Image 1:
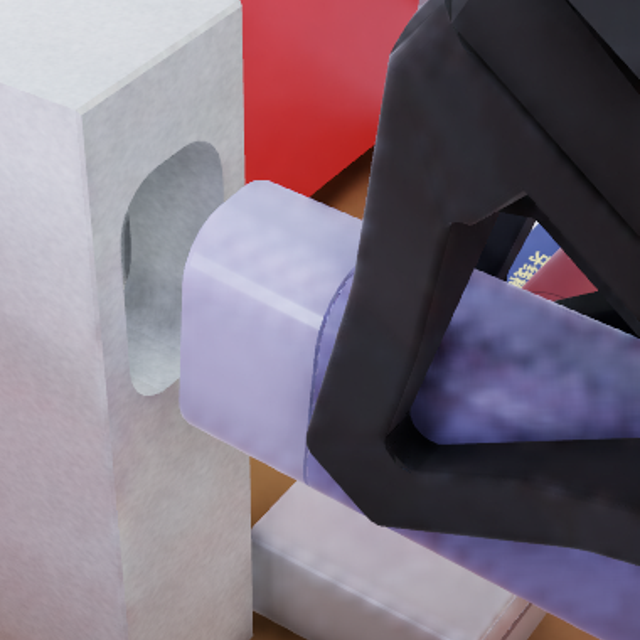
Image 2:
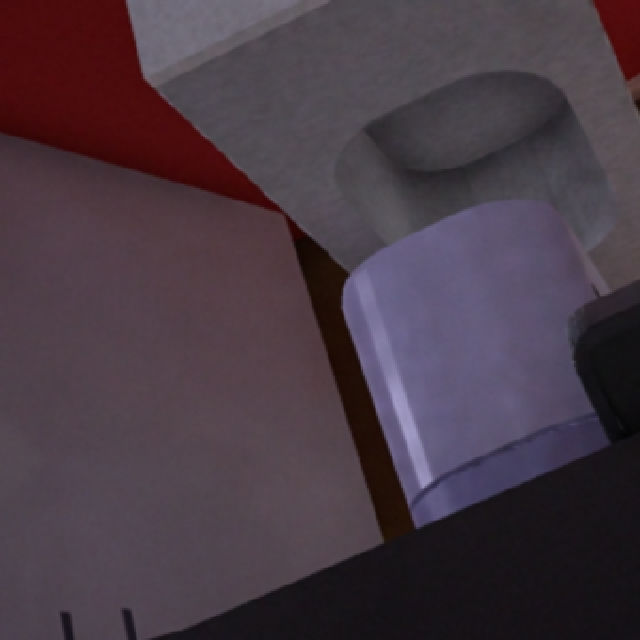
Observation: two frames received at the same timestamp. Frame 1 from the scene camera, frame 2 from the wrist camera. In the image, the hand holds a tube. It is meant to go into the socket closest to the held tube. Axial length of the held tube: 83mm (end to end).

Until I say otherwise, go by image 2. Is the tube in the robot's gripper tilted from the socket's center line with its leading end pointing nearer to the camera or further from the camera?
Nearer

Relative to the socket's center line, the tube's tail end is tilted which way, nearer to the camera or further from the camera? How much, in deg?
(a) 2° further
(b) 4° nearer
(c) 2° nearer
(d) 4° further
d

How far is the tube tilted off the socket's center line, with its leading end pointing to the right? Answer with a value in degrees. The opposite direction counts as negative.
-2

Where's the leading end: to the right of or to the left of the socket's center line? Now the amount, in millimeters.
Left, 3.4 mm

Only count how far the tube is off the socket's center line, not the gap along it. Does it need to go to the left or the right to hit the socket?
right
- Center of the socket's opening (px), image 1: (176, 271)
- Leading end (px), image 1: (224, 303)
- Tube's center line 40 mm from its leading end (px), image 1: (493, 431)
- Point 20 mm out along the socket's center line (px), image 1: (296, 322)
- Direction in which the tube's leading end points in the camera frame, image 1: [-0.79, -0.40, 0.47]
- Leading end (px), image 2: (486, 296)
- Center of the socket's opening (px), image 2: (489, 198)
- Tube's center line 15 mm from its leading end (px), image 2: (540, 437)
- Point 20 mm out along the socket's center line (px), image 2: (551, 372)
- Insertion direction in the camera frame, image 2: [-0.30, -0.86, 0.41]
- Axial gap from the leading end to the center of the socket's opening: 10.5 mm
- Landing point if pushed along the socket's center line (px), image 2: (456, 206)
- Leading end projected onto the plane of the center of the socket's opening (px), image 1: (161, 277)
